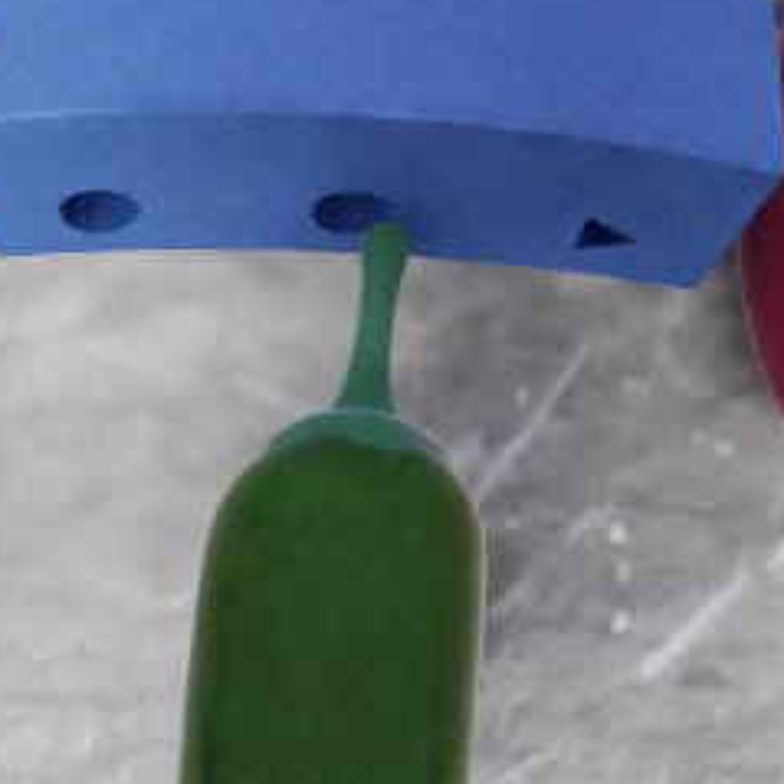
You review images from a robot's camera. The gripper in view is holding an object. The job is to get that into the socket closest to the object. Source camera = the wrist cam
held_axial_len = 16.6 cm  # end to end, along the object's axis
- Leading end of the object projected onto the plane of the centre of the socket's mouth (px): (388, 216)
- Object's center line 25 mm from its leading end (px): (363, 439)
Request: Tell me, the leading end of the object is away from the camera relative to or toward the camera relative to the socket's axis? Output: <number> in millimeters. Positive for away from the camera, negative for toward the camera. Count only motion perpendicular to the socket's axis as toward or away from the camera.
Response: 0.5
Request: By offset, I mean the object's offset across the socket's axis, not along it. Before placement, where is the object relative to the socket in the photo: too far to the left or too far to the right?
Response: It's too far to the right.
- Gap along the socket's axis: 2.0 mm
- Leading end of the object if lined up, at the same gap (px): (350, 228)
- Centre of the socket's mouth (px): (351, 213)
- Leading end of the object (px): (387, 231)
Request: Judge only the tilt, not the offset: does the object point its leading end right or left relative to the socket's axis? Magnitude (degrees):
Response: 3.1° right
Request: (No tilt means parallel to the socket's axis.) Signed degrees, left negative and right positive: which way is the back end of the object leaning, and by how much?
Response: -3.1°
